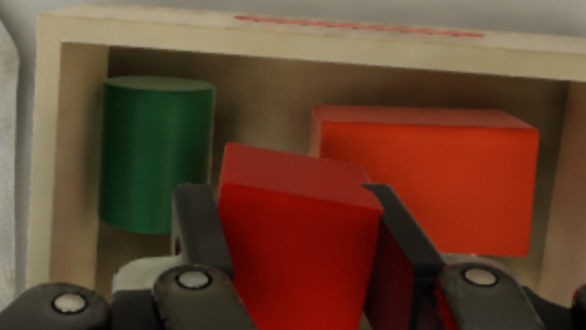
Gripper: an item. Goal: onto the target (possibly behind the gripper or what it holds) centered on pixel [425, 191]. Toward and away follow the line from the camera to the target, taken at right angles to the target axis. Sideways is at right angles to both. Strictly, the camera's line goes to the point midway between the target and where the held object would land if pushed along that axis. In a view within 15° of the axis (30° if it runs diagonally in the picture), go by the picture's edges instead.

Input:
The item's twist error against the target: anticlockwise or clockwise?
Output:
The twist error is clockwise.

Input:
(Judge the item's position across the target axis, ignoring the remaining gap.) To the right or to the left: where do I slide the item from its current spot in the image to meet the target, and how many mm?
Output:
To the right, 30.3 mm

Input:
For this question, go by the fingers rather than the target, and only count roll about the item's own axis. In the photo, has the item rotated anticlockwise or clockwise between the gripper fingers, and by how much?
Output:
It has rotated 8° clockwise between the fingers.

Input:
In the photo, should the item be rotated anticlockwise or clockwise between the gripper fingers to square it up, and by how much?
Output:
It should be rotated 8° anticlockwise between the fingers.

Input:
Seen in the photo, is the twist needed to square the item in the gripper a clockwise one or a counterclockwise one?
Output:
It's a counterclockwise twist.

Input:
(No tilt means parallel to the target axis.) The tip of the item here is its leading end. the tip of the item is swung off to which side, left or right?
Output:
right

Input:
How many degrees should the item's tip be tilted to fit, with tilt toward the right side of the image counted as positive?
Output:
-2°

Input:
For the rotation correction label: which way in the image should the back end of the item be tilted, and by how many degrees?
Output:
Right, 2°

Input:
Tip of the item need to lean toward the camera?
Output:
No

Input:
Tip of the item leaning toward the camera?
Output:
Yes

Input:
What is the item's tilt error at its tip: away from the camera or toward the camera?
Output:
The tip is off by 4° toward the camera.
